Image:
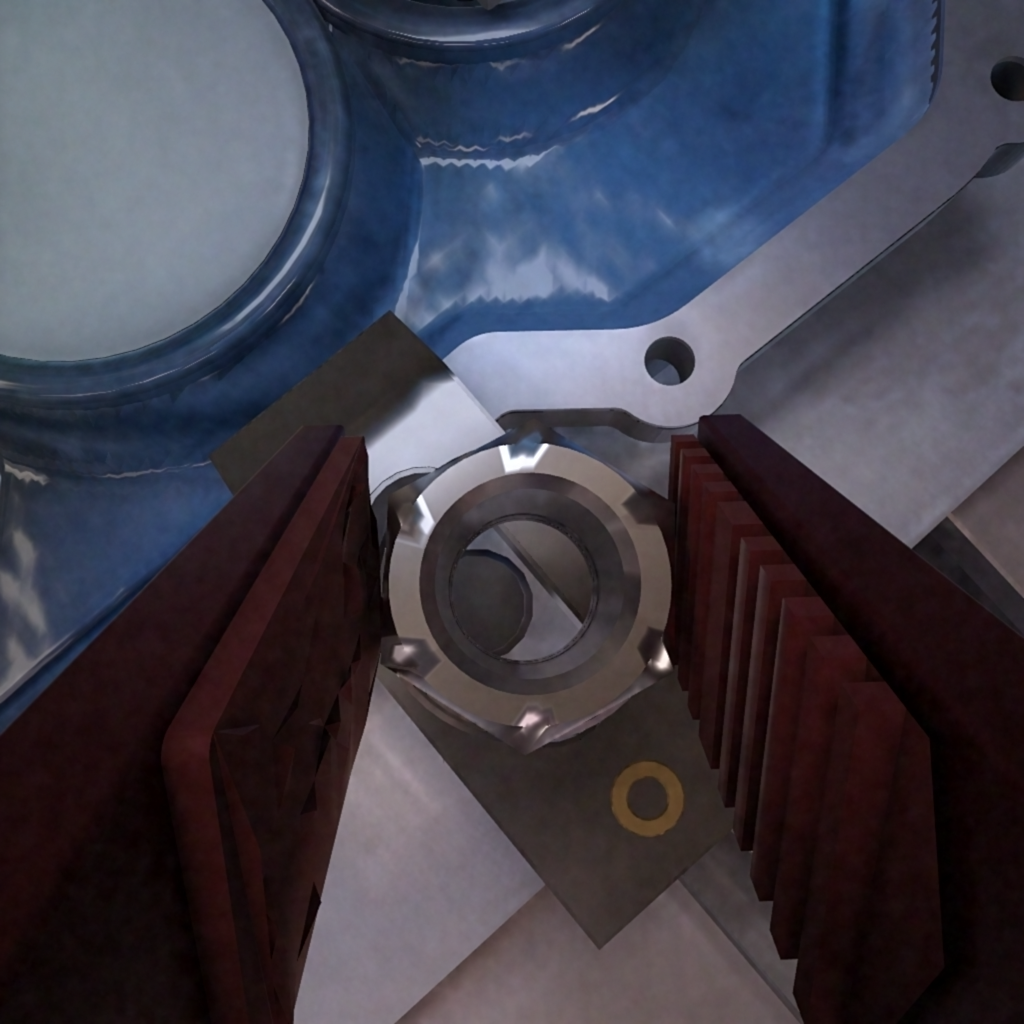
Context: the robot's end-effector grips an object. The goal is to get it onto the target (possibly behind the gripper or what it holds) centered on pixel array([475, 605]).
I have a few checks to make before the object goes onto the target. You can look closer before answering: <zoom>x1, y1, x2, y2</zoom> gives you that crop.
<zoom>200, 410, 650, 860</zoom>
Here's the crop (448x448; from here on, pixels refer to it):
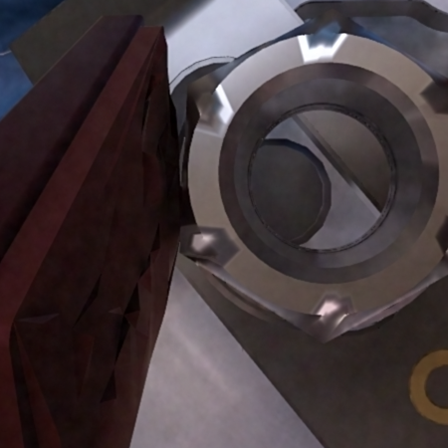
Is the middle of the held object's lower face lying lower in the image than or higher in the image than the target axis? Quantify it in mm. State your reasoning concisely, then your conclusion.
Leading end at [320, 178], target at [274, 194]
Gap along the axis ≈ 15.5 mm
Pushed straight on, it lands at [319, 182]
Its miss has a component of 12.0 px toward the top of the picture
Scale that way ≈ 7.82 px/mm
Offset = 12.0 / 7.82 = 1.5 mm
Answer: Higher, 1.5 mm
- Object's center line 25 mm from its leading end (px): [328, 171]
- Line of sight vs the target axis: 2°
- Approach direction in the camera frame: [0.00, 0.12, 0.99]
